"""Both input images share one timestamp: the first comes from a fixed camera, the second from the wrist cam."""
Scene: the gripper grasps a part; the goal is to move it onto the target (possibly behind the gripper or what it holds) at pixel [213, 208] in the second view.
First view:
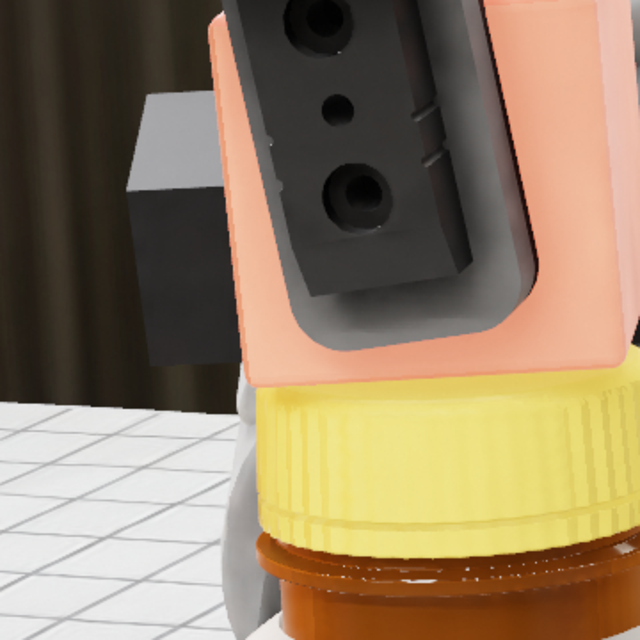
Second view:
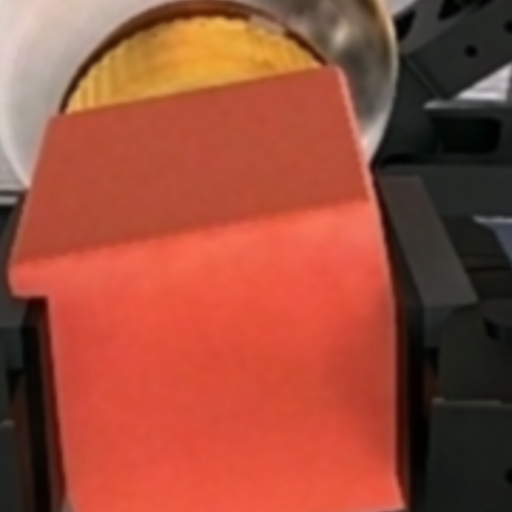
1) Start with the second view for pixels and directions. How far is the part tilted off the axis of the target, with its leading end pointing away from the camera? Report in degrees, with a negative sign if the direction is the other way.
+1.3
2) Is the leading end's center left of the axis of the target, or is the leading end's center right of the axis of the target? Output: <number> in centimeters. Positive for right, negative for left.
+0.1
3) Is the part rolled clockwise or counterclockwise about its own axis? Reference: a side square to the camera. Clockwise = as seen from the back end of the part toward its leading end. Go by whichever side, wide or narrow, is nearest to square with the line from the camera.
counterclockwise
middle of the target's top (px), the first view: (454, 360)
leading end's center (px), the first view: (456, 335)
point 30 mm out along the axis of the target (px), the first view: (435, 50)
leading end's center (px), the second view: (220, 218)
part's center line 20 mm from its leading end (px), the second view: (223, 309)
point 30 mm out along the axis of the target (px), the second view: (232, 353)
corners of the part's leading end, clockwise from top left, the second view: (44, 112), (341, 58), (385, 317), (109, 366)
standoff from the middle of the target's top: 0.2 cm
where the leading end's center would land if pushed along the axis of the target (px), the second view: (219, 209)
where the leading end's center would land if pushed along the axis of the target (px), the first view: (457, 359)
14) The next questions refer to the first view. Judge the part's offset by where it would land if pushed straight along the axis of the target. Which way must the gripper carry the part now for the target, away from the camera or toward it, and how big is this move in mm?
Toward the camera, 1 mm.
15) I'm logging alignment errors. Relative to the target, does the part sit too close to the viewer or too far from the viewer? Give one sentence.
It sits too far from the viewer.
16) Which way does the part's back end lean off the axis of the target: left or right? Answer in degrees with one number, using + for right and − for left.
-1.9
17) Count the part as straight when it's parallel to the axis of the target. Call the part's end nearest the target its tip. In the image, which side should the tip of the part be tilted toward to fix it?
Left
